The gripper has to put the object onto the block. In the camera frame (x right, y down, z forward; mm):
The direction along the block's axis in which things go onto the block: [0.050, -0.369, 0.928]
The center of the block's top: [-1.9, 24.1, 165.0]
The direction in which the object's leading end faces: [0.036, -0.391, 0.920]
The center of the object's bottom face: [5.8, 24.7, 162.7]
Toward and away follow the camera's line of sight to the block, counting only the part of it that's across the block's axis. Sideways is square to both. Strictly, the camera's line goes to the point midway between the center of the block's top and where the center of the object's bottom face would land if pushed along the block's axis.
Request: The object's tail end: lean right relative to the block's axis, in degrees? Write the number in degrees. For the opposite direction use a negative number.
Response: 0.8
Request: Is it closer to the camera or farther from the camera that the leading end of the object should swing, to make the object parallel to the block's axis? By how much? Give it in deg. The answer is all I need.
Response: Farther, 1.3°
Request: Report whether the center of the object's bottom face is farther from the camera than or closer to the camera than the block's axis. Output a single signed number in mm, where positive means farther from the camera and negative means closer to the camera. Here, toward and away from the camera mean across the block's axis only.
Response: -0.7
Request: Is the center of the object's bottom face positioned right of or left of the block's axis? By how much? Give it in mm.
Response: Right, 7.7 mm
